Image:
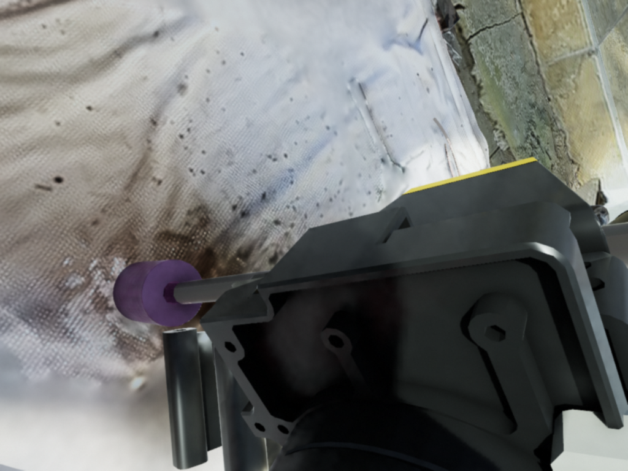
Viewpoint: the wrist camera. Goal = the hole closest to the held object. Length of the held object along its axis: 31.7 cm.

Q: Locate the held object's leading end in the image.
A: (181, 292)
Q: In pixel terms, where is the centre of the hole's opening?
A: (174, 292)
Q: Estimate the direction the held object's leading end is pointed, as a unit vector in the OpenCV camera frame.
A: [-0.74, 0.13, 0.65]
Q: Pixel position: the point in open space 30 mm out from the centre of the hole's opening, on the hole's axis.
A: (202, 294)
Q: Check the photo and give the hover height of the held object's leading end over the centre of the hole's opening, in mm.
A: 2
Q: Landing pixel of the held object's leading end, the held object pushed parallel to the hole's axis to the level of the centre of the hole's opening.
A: (179, 292)
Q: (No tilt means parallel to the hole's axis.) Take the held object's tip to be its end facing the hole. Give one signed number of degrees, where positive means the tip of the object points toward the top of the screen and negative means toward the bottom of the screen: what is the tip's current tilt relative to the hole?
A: -4.3
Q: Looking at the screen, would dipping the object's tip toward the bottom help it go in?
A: No
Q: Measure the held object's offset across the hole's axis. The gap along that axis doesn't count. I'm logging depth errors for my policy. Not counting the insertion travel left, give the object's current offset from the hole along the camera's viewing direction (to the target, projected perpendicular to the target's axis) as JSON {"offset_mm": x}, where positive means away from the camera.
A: {"offset_mm": 3}
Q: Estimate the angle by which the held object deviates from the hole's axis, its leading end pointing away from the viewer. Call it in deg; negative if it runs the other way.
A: -6.2
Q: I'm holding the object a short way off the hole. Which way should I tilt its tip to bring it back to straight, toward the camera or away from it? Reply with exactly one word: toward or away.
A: away
